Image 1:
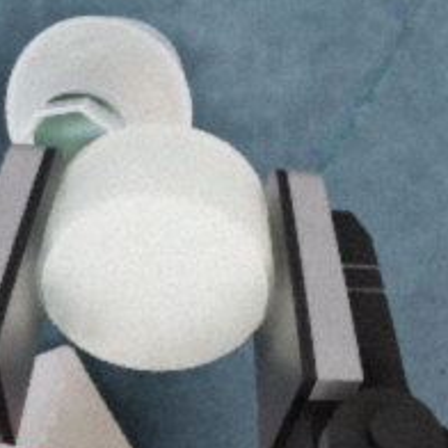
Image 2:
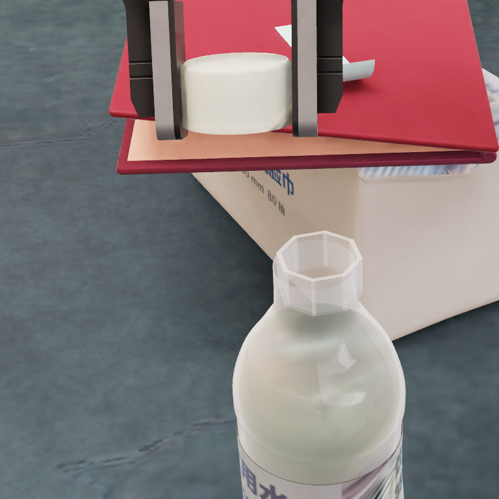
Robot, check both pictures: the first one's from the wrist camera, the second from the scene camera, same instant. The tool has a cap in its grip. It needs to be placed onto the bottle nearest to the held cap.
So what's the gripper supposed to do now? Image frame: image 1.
Swing the cap's rear end 18° toward the top of the picture, pivoting on its leading end. Move the cap 21 mm left and 2 mm toward the bottom of the picture. Then slide it straight on.
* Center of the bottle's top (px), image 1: (67, 161)
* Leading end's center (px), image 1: (159, 218)
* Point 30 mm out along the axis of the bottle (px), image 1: (42, 197)
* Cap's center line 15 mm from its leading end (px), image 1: (155, 286)
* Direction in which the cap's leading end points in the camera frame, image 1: [0.04, -0.48, 0.88]
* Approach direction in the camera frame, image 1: [0.01, -0.18, 0.98]
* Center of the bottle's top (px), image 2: (319, 255)
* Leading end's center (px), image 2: (238, 121)
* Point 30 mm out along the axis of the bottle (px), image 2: (316, 171)
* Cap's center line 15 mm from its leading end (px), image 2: (236, 68)
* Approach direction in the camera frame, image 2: [0.06, 0.81, 0.58]
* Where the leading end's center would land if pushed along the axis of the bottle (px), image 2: (249, 265)
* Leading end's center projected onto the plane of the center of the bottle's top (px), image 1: (162, 150)
